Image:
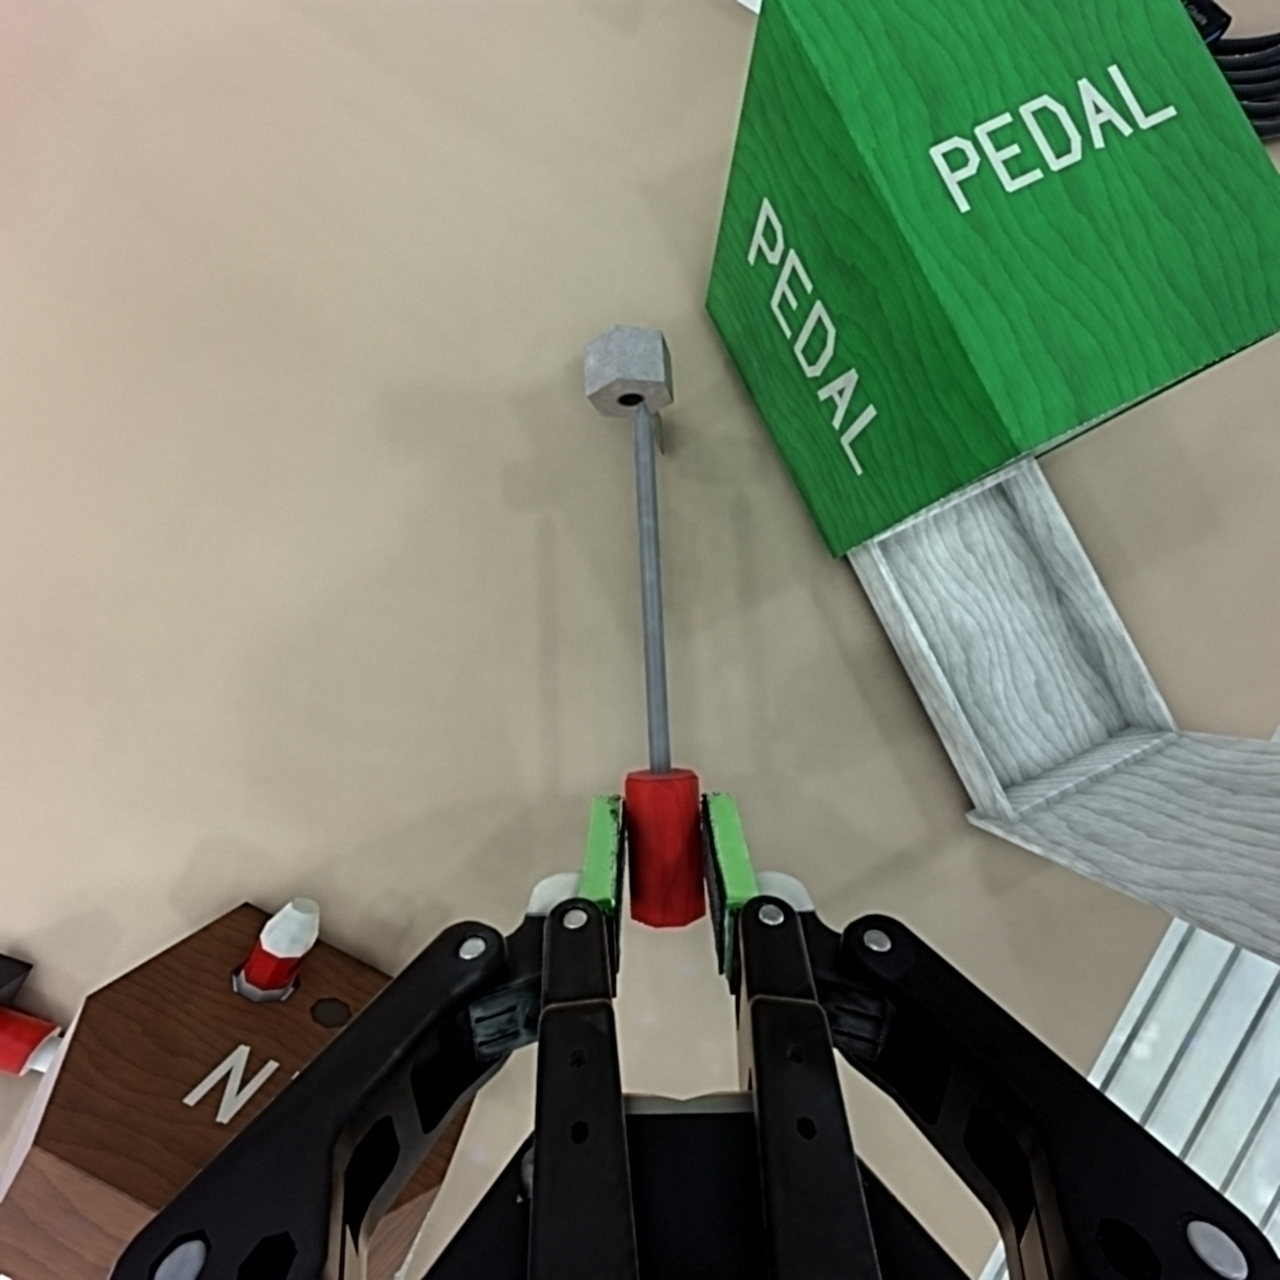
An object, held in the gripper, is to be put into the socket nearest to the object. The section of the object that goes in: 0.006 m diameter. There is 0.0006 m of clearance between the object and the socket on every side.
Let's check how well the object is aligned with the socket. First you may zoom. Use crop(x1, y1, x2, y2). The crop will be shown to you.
crop(520, 330, 710, 520)
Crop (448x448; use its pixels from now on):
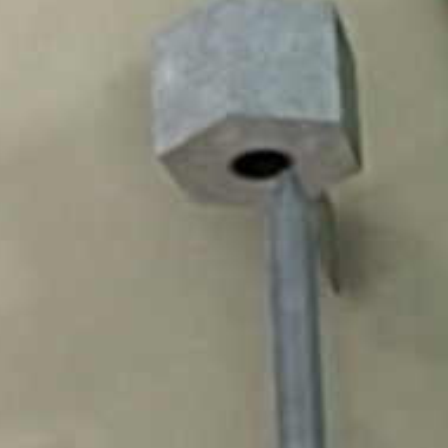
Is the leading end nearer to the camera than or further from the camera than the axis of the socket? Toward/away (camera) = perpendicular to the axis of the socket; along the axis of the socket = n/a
nearer
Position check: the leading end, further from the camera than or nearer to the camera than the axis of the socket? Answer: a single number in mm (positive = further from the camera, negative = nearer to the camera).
-4.0
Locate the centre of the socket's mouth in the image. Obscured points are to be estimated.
(261, 164)
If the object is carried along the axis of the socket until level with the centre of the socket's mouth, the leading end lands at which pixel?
(286, 147)
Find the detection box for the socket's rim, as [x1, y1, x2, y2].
[233, 151, 289, 178]
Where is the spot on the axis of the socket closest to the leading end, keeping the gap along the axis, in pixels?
(263, 190)
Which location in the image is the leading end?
(287, 173)
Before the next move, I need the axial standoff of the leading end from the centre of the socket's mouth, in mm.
3.3
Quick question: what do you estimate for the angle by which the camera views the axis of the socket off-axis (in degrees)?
63
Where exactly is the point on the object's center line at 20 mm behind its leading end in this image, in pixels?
(295, 329)
